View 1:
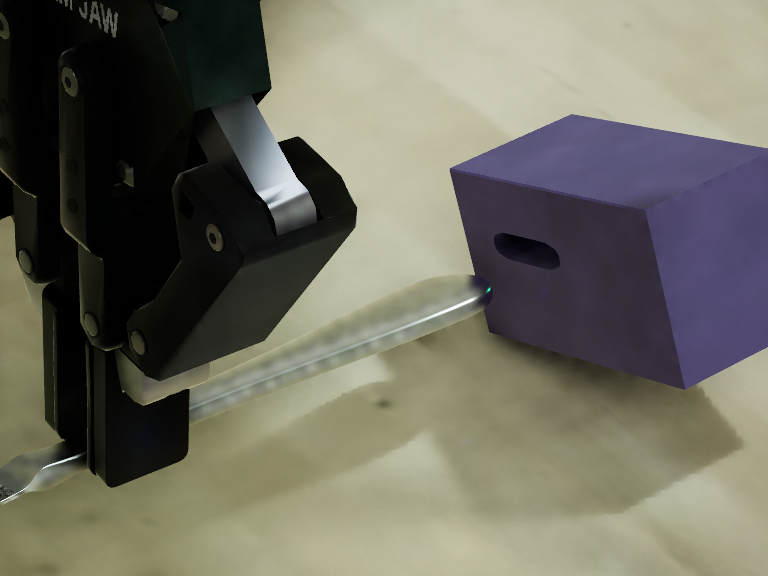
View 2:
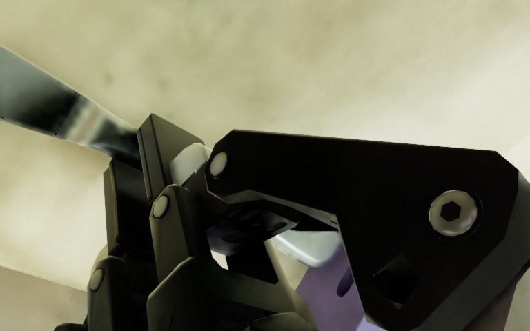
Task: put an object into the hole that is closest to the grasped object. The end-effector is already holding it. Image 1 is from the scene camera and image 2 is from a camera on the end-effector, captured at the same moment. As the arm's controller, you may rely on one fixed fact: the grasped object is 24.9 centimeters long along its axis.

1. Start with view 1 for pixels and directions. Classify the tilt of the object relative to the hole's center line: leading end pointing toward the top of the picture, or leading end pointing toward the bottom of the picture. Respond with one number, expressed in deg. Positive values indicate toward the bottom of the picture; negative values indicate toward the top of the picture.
1.8
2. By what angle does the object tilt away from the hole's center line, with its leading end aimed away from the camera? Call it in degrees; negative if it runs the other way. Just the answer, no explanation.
1.2
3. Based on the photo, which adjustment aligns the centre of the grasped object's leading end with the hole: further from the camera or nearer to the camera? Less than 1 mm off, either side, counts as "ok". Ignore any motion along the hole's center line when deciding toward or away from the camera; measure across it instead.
nearer
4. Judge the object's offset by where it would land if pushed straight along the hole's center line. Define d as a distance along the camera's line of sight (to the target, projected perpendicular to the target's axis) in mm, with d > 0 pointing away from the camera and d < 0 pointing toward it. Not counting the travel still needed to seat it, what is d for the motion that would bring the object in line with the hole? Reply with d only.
-6.9
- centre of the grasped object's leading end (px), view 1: [481, 282]
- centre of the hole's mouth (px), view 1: [526, 251]
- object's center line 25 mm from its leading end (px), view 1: [394, 319]
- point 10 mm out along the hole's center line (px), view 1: [492, 267]
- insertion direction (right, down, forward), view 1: [0.81, -0.37, 0.46]
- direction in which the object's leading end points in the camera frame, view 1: [0.81, -0.34, 0.48]
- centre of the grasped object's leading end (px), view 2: [338, 249]
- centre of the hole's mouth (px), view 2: [352, 271]
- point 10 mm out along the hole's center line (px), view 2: [339, 265]
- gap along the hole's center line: 10.5 mm
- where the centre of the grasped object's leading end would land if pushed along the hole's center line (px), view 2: [352, 256]
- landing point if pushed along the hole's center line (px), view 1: [516, 265]
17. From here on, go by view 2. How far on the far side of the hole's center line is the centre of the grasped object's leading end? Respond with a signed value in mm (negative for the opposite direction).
3.9
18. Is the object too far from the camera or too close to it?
Too far from the camera, by 3.9 mm.
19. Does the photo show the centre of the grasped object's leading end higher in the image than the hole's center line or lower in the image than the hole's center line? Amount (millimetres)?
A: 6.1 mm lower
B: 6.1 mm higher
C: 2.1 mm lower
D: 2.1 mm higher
B
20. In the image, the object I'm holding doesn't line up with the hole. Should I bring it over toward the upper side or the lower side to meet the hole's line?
lower
